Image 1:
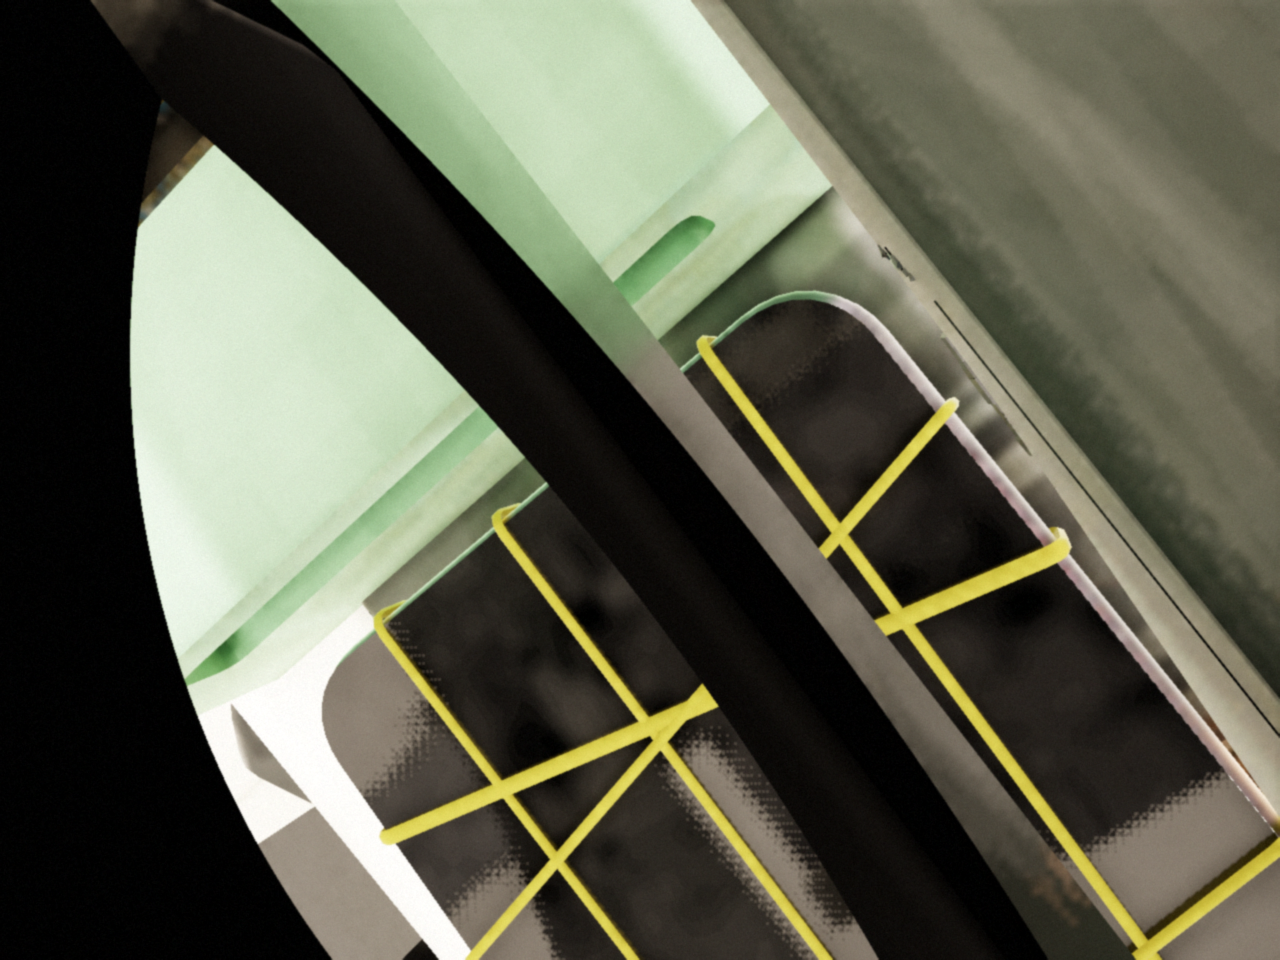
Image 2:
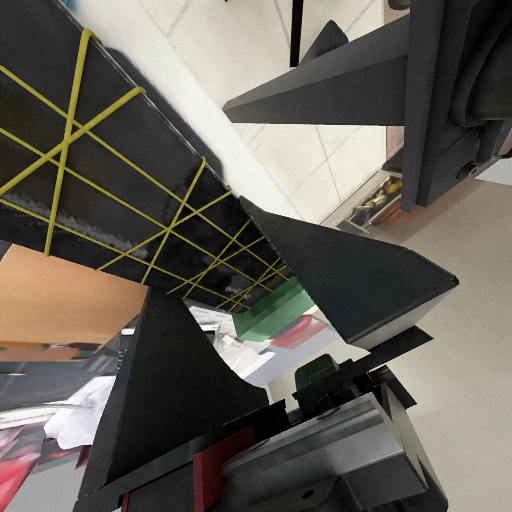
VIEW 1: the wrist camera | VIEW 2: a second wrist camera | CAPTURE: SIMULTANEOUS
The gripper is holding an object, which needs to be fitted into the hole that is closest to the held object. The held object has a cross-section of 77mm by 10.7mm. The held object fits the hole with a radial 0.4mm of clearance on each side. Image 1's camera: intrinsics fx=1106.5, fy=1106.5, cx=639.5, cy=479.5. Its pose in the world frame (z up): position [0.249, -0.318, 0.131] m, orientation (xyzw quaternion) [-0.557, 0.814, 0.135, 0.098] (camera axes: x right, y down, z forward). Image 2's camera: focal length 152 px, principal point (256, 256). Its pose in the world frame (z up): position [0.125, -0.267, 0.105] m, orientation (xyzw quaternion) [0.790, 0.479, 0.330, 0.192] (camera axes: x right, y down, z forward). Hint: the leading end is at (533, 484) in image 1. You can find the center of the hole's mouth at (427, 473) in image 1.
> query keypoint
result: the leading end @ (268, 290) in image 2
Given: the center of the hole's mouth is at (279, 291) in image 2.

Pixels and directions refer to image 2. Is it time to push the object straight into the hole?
Not yet. Move the object 4.9 mm up in the image and 6.4 mm towards the camera. Then push it straight in.
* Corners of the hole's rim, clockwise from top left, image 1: (167, 694), (689, 211), (721, 225), (235, 666)
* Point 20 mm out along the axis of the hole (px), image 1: (543, 627)
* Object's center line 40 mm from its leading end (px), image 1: (769, 799)
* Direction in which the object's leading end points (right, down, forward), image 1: [-0.60, -0.79, 0.11]
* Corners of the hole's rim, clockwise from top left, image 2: (248, 309), (308, 262), (316, 271), (252, 319)
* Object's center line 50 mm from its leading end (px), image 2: (234, 270)
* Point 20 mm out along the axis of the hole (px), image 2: (269, 284)
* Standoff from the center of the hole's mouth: 7.6 mm
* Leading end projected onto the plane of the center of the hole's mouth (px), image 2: (272, 293)
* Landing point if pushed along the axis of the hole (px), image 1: (490, 427)
